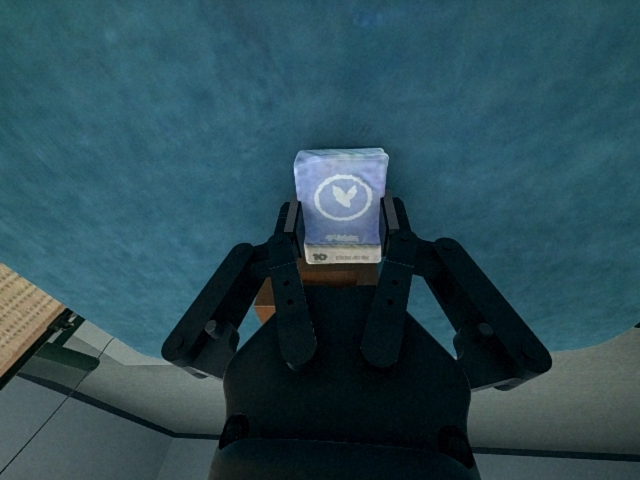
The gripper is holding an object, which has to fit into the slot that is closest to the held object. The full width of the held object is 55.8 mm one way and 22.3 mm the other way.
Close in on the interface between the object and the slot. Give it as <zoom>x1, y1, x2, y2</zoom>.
<zoom>230, 100, 430, 300</zoom>
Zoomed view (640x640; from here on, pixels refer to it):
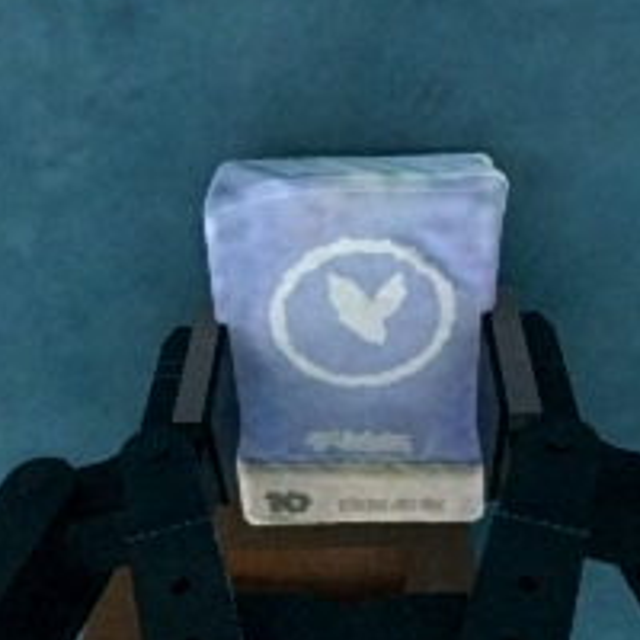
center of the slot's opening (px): (291, 588)
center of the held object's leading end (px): (359, 498)
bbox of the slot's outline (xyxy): [179, 547, 409, 631]
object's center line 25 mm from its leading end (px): (356, 406)
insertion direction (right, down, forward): [0.10, 0.75, 0.65]
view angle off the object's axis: 52.6°
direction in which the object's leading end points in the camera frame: [0.07, 0.83, 0.55]
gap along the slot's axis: 29 mm
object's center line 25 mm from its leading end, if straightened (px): (354, 415)
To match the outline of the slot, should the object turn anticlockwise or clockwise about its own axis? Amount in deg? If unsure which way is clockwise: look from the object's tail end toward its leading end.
clockwise, 0.2°
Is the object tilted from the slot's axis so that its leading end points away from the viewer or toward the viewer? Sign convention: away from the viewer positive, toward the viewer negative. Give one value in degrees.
-7.3
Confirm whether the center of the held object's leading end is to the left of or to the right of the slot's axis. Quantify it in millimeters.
right, 19 mm
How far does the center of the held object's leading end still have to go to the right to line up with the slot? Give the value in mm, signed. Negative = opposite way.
-19
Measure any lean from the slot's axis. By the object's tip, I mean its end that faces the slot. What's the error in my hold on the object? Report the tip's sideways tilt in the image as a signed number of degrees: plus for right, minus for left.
-1.8°
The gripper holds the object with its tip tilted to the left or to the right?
The tip is tilted to the left.
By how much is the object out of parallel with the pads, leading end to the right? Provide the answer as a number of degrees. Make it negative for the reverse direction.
-0.5
